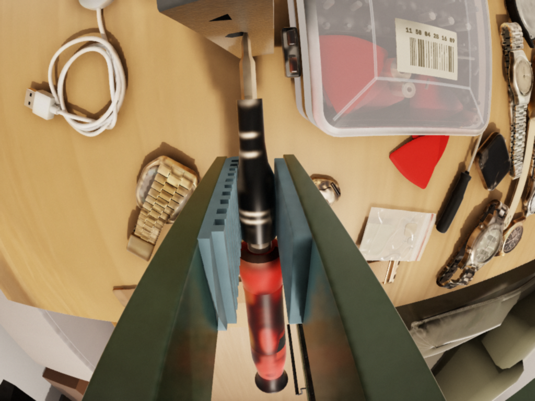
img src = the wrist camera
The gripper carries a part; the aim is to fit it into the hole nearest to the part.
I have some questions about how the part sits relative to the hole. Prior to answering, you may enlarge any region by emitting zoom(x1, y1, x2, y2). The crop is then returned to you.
zoom(180, 10, 300, 130)
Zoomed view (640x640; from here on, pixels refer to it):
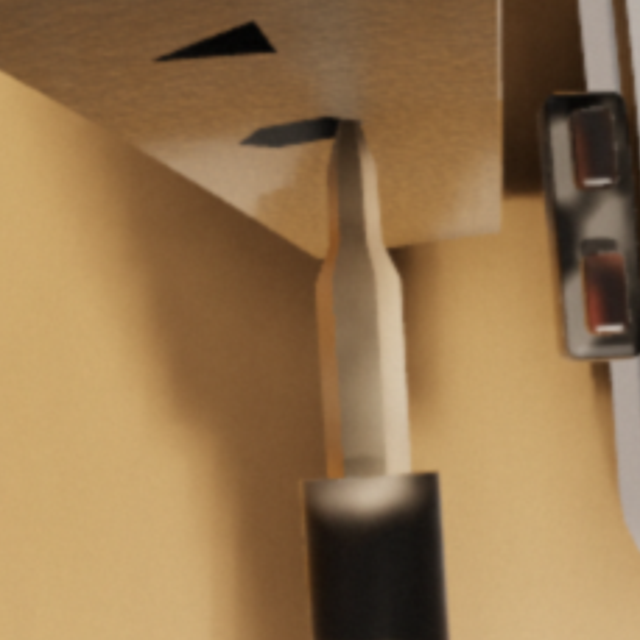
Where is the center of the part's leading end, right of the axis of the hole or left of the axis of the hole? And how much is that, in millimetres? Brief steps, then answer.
Leading end at (348, 121), hole at (301, 132)
Gap along the axis ≈ 0.3 mm
Pushed straight in, it lands at (347, 116)
Its miss has a component of 48.8 px right
Scale that way ≈ 20.18 px/mm
Offset = 48.8 / 20.18 = 2.4 mm
=> Right, 2.4 mm
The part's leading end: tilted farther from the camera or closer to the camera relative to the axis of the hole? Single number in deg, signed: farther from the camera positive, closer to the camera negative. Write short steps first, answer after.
If it were straight, the part would be seen about 78° from end-on
It's seen about 77° from end-on
Its tail end leans 78 - 77 = 1° closer to the camera, so its leading end points farther from the camera
=> 1
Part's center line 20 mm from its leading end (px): (371, 504)
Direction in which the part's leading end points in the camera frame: [-0.05, -0.91, -0.42]
